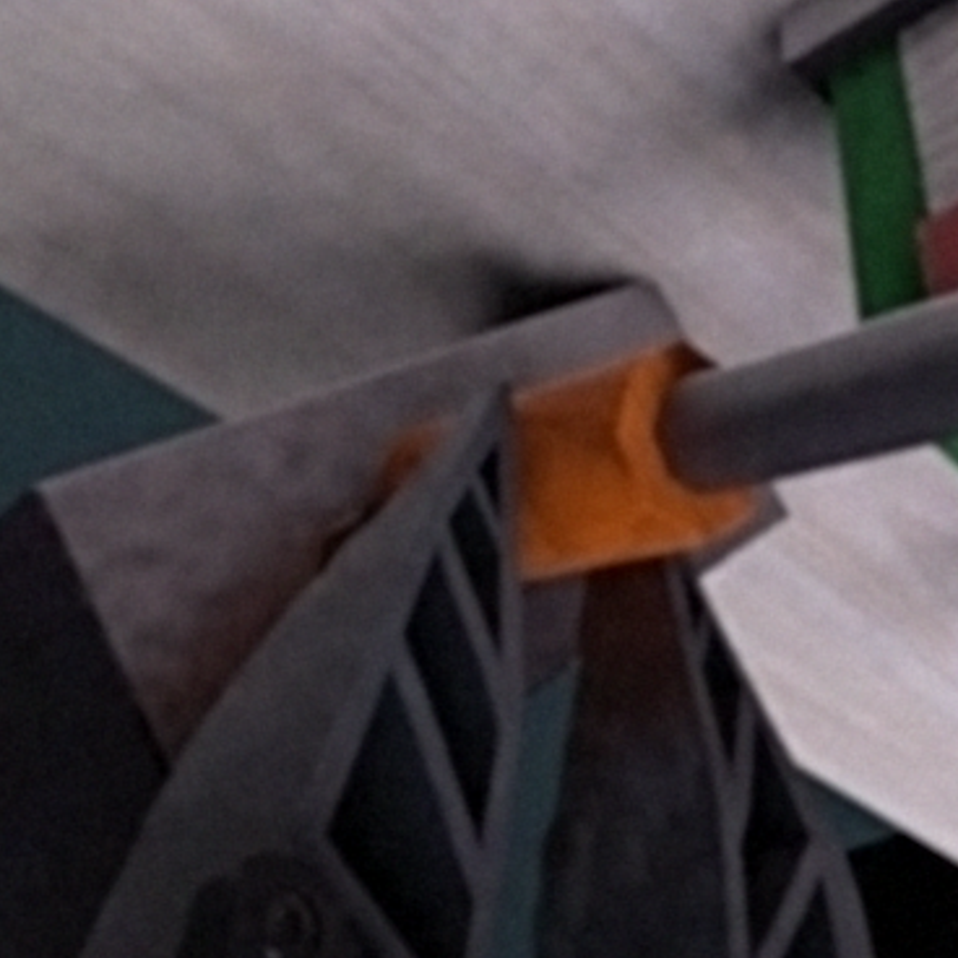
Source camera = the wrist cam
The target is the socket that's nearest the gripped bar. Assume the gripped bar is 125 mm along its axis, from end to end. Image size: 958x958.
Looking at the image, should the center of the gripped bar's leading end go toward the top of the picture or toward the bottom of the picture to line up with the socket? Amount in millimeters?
5.0 mm down

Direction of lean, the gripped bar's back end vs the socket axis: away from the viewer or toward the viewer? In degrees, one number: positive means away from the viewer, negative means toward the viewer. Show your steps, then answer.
If it were straight, the gripped bar would be seen about 48° from end-on
It's seen about 37° from end-on
Its back end leans 48 - 37 = 11° toward the viewer, so its leading end points away from the viewer
=> -11

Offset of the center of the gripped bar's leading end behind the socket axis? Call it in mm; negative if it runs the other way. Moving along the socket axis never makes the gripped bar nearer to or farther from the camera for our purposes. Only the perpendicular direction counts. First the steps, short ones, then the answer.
Leading end at (442, 506), socket at (390, 595)
Gap along the axis ≈ 3.9 mm
Pushed straight in, it lands at (419, 521)
Its miss has a component of 61.7 px away from the viewer
Scale that way ≈ 6.77 px/mm
Offset = 61.7 / 6.77 = 9.1 mm
=> 9.1

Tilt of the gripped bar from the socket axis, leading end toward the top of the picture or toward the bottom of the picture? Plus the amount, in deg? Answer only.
10 degrees up

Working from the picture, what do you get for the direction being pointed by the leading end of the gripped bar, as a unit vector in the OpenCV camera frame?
[-0.63, 0.31, 0.71]

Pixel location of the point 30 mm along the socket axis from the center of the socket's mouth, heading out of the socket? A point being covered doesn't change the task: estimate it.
(589, 476)

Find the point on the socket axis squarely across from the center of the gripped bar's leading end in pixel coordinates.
(414, 581)

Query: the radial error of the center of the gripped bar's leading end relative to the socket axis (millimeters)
10.4
